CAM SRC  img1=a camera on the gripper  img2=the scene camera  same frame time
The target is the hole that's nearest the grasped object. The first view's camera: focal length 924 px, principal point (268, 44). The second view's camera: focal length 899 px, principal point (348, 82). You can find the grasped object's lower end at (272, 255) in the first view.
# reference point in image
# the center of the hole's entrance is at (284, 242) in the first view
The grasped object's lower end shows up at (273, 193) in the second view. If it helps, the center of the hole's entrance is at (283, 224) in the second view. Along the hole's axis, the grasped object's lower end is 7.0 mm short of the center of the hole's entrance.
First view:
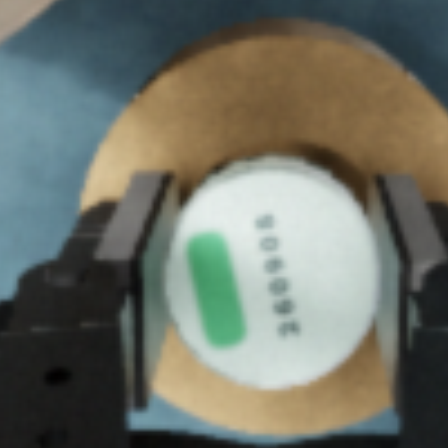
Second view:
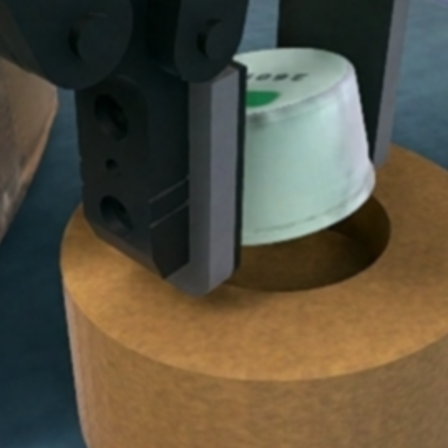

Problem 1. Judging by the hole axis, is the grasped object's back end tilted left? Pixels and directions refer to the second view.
Yes
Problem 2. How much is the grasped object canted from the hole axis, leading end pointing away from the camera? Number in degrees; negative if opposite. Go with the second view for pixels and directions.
-6
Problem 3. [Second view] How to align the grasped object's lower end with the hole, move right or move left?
Right
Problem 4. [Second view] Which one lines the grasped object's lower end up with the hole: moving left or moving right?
Right
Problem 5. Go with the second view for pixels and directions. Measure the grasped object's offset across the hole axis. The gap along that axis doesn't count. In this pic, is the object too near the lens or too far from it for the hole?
Too near
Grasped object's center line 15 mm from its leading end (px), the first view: (271, 271)
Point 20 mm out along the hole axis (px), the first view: (288, 286)
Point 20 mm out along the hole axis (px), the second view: (283, 119)
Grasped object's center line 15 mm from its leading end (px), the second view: (258, 110)
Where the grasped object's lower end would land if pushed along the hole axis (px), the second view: (273, 229)
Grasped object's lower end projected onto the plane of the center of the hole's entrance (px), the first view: (272, 241)
